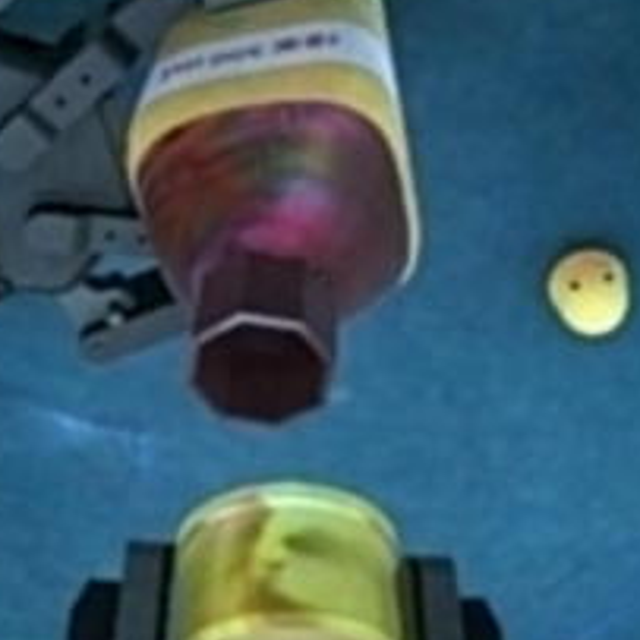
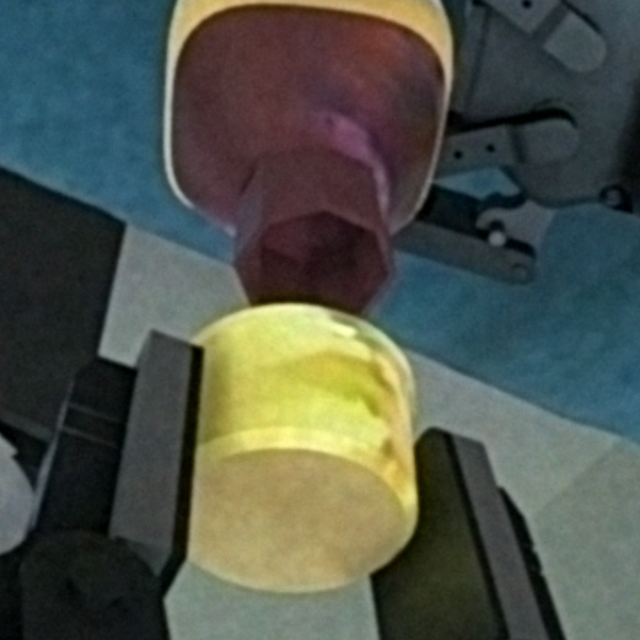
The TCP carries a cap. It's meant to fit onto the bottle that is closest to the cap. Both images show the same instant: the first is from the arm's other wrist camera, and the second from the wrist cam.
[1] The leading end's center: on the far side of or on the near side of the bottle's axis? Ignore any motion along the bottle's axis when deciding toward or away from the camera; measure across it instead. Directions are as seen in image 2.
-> near side
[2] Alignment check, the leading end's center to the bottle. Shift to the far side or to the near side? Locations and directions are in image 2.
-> far side
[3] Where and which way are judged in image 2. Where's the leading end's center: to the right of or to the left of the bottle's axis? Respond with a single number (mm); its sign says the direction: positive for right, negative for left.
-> -4.3
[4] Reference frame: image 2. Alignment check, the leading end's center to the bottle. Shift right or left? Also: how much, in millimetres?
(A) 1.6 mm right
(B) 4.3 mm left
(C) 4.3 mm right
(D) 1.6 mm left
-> C
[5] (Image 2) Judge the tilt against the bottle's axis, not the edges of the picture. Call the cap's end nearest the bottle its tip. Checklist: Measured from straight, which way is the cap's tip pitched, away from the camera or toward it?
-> The tip is pitched 2° away from the camera.
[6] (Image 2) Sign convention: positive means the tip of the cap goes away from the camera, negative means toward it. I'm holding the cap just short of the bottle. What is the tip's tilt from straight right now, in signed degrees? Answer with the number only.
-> 2
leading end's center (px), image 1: [286, 546]
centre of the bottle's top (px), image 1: [259, 374]
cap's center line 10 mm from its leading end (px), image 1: [287, 601]
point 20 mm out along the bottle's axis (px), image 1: [252, 458]
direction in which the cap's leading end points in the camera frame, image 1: [-0.02, -0.64, 0.76]
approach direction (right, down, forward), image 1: [0.02, -0.62, 0.78]
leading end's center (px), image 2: [292, 397]
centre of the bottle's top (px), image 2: [316, 271]
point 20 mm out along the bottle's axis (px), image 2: [320, 352]
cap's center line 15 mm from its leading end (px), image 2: [290, 480]
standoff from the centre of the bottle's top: 34.9 mm
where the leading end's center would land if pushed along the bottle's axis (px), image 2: [289, 246]
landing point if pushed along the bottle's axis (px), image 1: [293, 389]
